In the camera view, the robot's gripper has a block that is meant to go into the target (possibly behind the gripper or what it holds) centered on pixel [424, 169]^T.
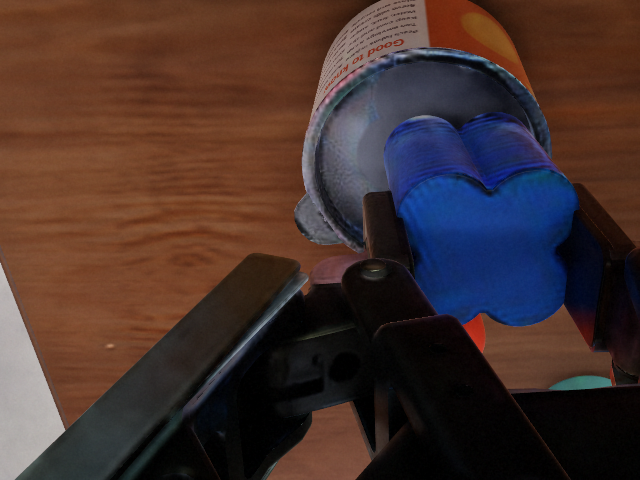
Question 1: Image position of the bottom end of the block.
[455, 183]
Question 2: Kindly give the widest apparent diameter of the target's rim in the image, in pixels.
223
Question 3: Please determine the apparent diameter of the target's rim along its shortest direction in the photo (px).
195
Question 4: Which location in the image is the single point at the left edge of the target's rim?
[316, 182]
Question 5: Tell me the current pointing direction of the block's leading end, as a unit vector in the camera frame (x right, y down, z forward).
[0.01, -0.44, 0.90]
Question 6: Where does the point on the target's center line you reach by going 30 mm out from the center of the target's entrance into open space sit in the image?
[429, 230]
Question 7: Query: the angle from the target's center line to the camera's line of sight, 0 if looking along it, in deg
28
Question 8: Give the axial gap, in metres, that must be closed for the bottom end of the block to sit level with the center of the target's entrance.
0.0050 m
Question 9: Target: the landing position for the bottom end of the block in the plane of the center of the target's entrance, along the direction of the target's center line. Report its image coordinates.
[454, 173]
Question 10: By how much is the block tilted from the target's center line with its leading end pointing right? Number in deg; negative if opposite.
-6
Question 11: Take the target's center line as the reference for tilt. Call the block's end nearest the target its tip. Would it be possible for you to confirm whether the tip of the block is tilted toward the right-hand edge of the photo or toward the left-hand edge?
It is tilted toward the left-hand edge.
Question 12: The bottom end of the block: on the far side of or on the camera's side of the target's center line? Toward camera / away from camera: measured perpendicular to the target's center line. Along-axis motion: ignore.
far side
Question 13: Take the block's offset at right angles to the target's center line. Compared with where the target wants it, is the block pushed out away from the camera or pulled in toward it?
Pushed out
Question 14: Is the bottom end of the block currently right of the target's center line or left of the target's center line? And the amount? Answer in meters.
0.0074 m right
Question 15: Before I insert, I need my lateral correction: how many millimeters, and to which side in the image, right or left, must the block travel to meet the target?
7.4 mm, left
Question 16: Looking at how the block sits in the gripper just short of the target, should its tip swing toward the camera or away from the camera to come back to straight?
Its tip should swing 6° toward the camera.
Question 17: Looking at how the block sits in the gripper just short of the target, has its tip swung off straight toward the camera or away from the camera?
Its tip has swung 6° away from the camera.
